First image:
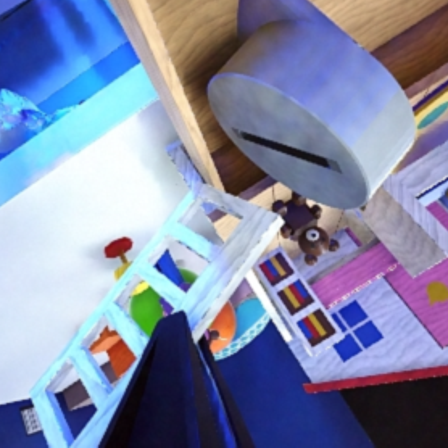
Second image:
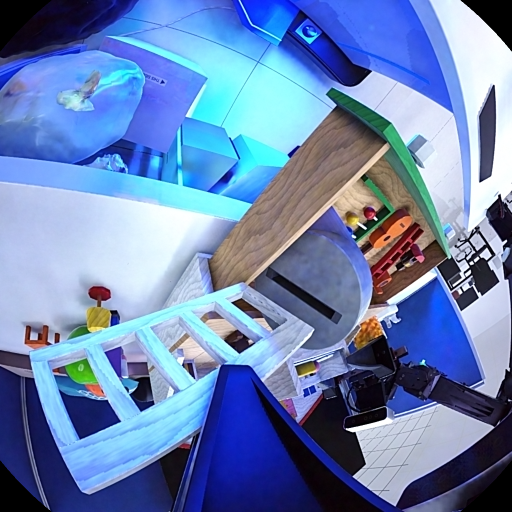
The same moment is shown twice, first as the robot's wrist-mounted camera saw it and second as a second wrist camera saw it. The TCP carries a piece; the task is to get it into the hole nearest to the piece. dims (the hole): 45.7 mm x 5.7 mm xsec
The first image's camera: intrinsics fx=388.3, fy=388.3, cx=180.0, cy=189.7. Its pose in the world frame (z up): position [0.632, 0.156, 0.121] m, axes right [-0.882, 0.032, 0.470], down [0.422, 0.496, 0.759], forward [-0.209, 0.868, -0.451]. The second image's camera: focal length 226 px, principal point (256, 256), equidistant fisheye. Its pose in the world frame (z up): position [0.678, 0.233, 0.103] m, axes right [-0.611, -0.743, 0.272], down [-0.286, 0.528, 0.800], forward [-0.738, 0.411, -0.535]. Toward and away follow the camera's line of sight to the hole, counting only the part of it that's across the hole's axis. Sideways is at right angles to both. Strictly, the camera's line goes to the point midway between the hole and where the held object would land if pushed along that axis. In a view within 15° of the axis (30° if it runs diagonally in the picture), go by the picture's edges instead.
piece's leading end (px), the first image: (236, 198)
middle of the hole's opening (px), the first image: (279, 147)
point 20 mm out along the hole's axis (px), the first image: (246, 186)
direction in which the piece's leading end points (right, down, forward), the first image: [0.62, -0.77, 0.18]
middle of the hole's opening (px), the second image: (301, 294)
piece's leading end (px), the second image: (274, 307)
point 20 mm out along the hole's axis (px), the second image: (281, 303)
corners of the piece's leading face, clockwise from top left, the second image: (242, 281), (314, 328), (310, 336), (240, 289)
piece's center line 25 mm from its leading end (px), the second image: (241, 327)
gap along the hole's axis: 26 mm
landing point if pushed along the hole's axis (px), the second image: (301, 294)
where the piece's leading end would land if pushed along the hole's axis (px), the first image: (279, 147)

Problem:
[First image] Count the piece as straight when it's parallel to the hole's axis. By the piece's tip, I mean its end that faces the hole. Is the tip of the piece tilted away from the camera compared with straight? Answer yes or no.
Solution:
yes

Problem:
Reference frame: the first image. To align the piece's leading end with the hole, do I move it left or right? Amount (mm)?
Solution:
0 mm

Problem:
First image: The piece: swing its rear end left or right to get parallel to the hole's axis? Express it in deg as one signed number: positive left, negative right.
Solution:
+3

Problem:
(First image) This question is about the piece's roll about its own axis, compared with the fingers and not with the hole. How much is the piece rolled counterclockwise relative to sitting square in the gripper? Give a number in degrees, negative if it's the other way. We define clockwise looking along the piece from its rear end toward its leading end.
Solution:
+2

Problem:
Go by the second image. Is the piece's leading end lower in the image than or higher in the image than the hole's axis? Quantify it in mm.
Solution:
0 mm
